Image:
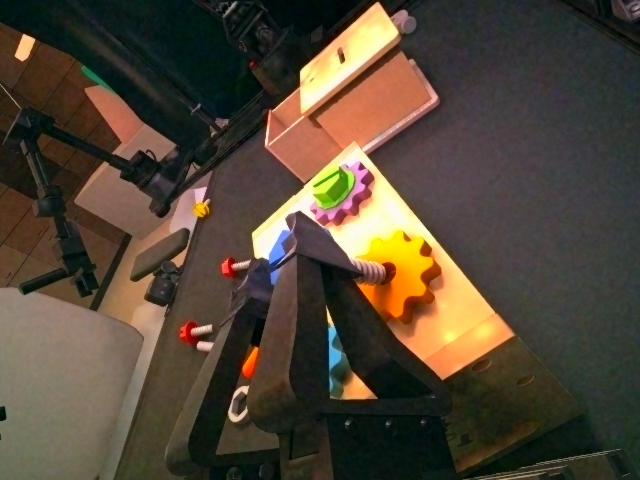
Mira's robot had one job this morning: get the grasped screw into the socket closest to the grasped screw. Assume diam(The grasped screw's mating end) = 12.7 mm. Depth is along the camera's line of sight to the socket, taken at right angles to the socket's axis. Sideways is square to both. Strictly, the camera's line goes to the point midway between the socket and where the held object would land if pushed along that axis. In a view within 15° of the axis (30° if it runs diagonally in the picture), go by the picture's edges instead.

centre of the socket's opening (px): (384, 273)
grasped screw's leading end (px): (378, 273)
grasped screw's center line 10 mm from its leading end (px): (365, 271)
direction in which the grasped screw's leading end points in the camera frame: [0.75, 0.17, 0.64]
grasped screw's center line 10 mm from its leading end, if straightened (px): (367, 264)
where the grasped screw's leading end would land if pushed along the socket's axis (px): (382, 277)
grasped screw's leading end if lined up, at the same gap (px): (380, 269)
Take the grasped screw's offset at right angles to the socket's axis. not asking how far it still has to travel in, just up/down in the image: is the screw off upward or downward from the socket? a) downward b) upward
a
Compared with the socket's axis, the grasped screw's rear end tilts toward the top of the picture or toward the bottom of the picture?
down
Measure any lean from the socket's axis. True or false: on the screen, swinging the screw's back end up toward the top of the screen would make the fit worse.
False
